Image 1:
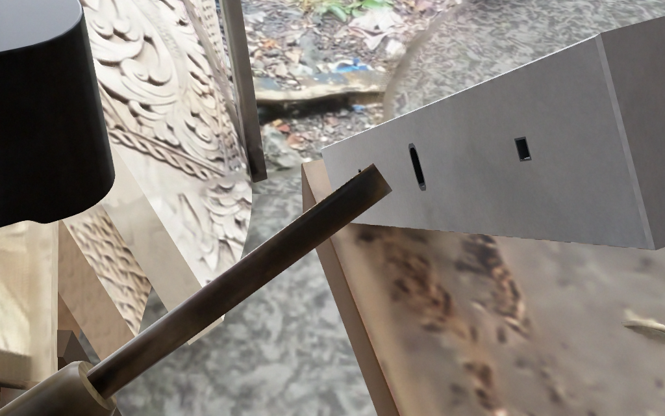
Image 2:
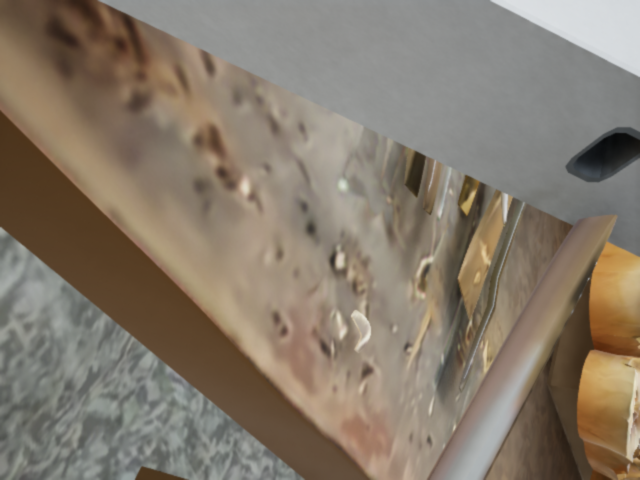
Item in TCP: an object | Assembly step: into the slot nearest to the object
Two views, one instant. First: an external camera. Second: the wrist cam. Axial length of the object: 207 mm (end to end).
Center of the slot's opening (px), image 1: (417, 167)
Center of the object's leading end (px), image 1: (382, 176)
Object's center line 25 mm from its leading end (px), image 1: (304, 233)
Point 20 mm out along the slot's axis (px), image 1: (346, 187)
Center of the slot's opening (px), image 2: (607, 156)
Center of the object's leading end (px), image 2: (597, 217)
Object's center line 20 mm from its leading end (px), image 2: (521, 356)
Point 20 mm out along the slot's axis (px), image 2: (583, 288)
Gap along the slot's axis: 9.8 mm
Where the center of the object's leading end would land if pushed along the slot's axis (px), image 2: (607, 156)
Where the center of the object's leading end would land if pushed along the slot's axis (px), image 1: (417, 166)

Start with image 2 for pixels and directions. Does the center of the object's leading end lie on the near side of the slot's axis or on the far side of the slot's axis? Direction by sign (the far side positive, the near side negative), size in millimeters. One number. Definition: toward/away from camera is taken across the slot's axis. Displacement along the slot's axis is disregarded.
0.0

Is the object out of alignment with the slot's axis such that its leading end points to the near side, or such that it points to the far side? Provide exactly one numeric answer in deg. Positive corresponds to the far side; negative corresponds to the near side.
-14

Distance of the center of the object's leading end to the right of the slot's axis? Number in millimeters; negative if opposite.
0.1

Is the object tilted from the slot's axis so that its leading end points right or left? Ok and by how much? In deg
17° right

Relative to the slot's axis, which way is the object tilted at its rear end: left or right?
Left

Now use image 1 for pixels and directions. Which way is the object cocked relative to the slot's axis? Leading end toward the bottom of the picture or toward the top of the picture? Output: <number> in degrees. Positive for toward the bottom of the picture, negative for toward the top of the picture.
-20

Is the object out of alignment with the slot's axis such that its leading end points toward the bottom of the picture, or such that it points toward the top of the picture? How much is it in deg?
20° up
